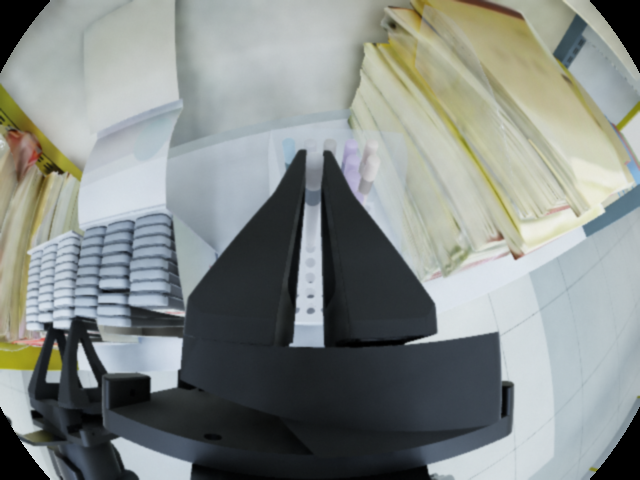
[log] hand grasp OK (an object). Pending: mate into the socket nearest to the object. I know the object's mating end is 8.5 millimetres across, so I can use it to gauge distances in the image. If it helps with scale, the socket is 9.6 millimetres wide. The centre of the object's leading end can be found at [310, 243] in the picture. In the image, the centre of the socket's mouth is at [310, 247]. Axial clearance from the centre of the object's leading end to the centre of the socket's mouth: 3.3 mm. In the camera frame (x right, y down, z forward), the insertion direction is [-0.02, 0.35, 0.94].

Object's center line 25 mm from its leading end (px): [310, 236]
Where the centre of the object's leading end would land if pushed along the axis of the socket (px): [310, 245]
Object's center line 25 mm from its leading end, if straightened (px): [309, 233]

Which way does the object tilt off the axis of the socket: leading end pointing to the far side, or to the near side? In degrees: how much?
5.8° to the far side

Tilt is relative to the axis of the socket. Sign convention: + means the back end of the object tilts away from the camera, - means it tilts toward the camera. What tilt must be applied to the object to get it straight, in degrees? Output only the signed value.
+5.8

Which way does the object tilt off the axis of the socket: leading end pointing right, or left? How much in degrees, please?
1.5° left
